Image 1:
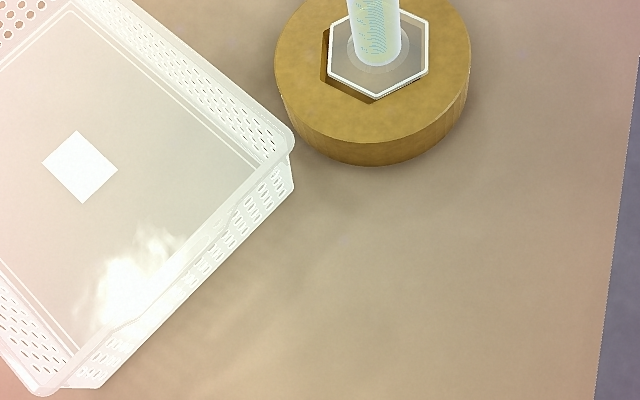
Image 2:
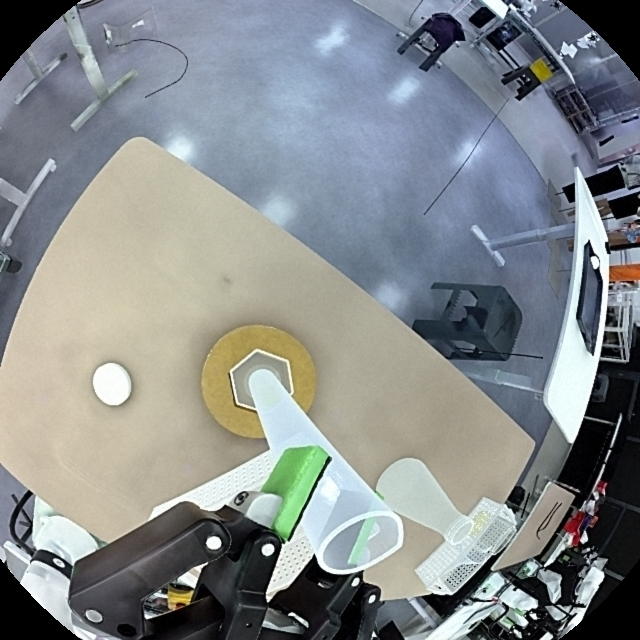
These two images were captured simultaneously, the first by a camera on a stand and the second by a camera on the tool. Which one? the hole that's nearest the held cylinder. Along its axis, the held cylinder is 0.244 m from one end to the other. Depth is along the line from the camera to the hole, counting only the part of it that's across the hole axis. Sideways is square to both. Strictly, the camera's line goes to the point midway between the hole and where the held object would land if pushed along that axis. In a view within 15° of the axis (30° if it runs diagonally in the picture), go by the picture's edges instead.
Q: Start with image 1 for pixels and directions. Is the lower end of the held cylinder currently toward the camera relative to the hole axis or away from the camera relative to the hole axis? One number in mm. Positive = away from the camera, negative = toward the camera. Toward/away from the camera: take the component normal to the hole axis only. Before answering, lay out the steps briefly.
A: Image 1: leading end at (378, 50), hole at (370, 54)
Image 2: leading end at (262, 381), hole at (260, 385)
Let g be the gap along the axis, d the offset away from image 1's camera, and s the offset to the right in image 1
s ≈ 5.4 mm
In image 1 it looks 2.1 mm out along the axis: 0.55 g + 0.83 d - 0.01 s = 2.1
In image 2 it looks -2.6 mm out along the axis: 0.28 g - 0.58 d - 0.77 s = -2.6
Solving: g = 4.6 mm, d = -0.5 mm
Answer: -0.5
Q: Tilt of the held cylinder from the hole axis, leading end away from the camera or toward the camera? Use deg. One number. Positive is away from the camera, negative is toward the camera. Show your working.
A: Leading end at (378, 50)
50 mm back along its center line: (373, 5)
If it were straight, that would be at (373, 4)
The difference has a component of 0.5 px toward the camera
At about 1.33 px/mm, that's 0.5 / 1.33 = 0.4 mm
Its back end leans asin(0.4 / 50) = 0° that way
Answer: 0
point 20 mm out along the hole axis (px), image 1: (368, 37)
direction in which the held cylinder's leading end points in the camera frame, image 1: [0.14, 0.36, 0.92]
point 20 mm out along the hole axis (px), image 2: (262, 389)
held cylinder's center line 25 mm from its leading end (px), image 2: (265, 387)
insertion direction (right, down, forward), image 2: [-0.32, -0.03, 0.95]
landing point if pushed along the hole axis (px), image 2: (261, 380)
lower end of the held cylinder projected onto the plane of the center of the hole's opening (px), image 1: (378, 53)
